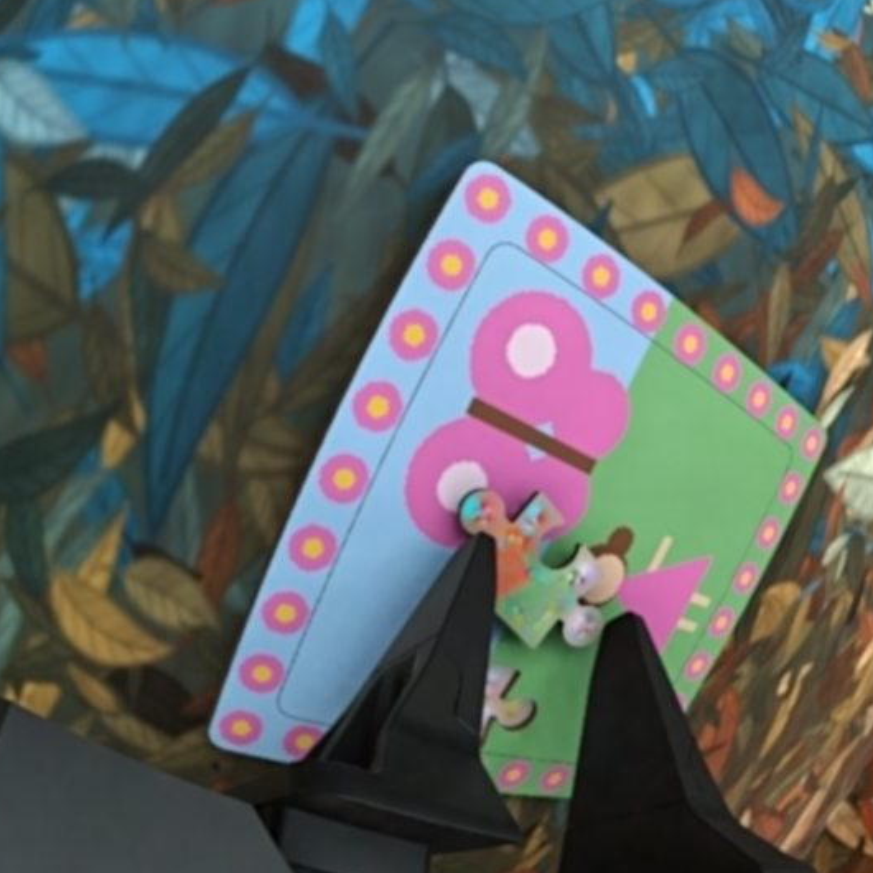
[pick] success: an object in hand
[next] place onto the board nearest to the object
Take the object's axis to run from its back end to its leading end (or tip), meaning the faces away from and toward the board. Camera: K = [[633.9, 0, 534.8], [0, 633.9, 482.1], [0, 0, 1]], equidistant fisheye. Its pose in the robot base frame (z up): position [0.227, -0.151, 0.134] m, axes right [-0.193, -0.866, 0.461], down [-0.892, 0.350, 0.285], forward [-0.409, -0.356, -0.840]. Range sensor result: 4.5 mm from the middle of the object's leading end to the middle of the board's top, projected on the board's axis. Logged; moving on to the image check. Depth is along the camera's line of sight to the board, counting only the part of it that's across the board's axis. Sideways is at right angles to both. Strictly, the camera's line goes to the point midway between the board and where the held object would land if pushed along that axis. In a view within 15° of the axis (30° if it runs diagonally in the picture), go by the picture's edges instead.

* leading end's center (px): (533, 571)
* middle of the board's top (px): (576, 570)
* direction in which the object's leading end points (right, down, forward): [-0.40, -0.21, 0.89]
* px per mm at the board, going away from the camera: 2.9
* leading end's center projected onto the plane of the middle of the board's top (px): (524, 563)
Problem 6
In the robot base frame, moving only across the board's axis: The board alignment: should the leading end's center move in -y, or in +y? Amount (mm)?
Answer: 13.6 mm -y
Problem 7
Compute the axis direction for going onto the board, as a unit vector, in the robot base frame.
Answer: [0.00, 0.00, -1.00]
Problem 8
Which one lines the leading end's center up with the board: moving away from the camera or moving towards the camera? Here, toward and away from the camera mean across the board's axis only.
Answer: away
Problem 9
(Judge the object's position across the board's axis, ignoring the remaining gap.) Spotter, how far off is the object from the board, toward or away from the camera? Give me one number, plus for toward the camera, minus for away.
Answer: +14.3 mm
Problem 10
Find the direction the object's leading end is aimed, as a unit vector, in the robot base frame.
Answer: [-0.10, -0.05, -0.99]
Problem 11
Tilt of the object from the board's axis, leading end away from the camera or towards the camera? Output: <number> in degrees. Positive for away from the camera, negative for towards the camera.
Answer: 6
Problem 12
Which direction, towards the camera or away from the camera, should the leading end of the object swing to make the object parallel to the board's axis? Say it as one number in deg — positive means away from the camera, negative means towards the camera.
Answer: -6
